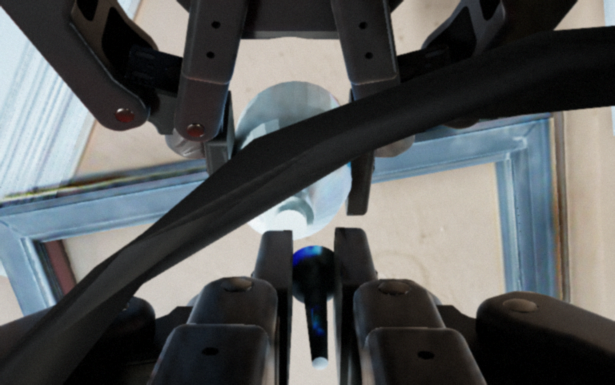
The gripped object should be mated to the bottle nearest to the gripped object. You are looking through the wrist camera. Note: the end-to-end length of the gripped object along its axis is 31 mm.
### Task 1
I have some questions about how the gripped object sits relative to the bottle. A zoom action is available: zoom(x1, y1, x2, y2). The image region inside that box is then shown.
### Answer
zoom(160, 85, 460, 385)
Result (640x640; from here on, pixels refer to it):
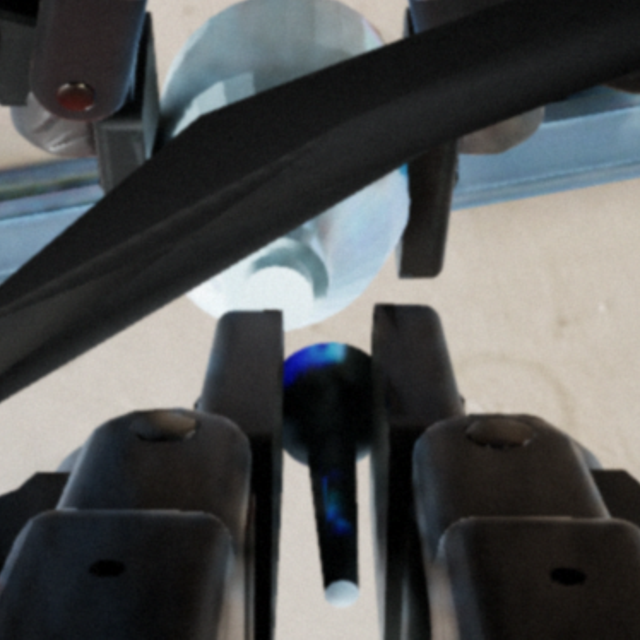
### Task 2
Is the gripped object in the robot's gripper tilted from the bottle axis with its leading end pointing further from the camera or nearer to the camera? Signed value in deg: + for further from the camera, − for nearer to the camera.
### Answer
-5
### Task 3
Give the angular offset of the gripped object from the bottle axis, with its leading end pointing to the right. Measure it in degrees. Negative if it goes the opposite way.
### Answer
-1
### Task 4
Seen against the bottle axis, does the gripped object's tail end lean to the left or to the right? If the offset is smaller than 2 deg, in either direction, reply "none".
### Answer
none
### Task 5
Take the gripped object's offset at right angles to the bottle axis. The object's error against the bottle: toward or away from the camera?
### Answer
Toward
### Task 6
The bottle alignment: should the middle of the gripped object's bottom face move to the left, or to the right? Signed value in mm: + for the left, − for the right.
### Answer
5.4
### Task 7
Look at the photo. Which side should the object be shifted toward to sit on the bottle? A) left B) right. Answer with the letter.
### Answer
A
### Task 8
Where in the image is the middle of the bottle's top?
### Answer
(276,300)
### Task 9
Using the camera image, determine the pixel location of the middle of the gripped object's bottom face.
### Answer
(327,395)
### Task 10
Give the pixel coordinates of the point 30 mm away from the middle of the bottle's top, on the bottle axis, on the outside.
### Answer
(277,426)
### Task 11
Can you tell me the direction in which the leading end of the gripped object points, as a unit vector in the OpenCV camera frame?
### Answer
[-0.04, -0.47, 0.88]
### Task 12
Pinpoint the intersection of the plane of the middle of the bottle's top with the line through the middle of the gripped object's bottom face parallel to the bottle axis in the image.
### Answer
(320,284)
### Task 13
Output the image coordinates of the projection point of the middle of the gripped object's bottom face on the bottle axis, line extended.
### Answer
(277,412)
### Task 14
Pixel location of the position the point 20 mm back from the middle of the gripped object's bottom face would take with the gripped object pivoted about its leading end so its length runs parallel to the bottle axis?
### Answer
(334,501)
